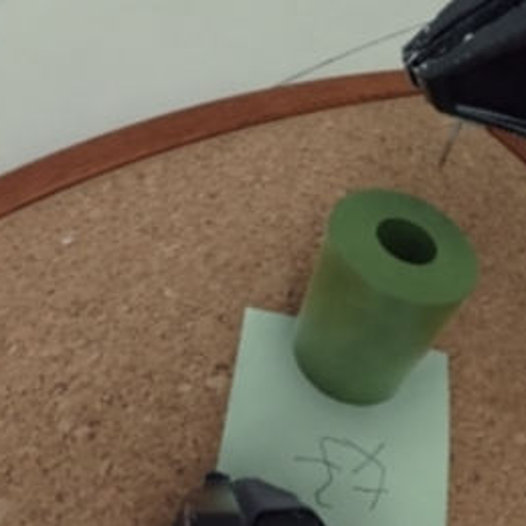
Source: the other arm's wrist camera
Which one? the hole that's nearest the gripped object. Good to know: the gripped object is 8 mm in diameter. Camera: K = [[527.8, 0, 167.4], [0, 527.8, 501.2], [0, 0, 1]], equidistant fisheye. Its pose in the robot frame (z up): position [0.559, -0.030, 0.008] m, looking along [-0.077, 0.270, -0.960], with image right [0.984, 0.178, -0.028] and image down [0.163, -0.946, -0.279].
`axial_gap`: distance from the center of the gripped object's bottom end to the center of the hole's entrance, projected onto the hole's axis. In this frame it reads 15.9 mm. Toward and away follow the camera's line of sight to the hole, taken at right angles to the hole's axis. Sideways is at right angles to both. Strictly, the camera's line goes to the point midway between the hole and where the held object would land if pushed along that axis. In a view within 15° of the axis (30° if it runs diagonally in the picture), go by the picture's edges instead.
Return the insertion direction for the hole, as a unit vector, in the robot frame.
[0.00, 0.00, -1.00]
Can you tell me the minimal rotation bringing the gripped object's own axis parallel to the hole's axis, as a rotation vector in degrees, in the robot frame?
[5, -1, 0]
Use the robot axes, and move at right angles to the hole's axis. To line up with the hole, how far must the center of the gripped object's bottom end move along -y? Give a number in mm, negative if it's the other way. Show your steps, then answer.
Move right ≈ 0.1 mm, along [0.93, -0.36, 0.00]
Move farther from the camera ≈ -0.8 mm, along [0.36, 0.93, 0.00]
y: 0.1 × -0.36 + -0.8 × 0.93 = -0.8 mm
So: 0.8
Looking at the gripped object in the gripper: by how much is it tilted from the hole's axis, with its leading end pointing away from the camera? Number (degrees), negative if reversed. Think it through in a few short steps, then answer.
Leading end at (438, 172)
10 mm back along its center line: (459, 121)
If it were straight, that would be at (459, 123)
The difference has a component of 2.6 px farther from the camera
At about 2.65 px/mm, that's 2.6 / 2.65 = 1.0 mm
Its rear end leans asin(1.0 / 10) = 6° that way, so its leading end points closer to the camera
So: -6
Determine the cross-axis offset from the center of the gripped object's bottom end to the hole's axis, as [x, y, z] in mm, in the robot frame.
[-0.2, -0.8, 0.0]
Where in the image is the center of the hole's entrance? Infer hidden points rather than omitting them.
(407, 240)
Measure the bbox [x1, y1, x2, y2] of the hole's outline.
[376, 218, 437, 265]
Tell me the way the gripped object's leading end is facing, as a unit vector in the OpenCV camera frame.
[-0.01, 0.36, 0.93]
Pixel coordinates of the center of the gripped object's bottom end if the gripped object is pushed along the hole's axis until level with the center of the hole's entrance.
(407, 237)
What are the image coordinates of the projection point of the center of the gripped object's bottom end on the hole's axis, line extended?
(437, 174)
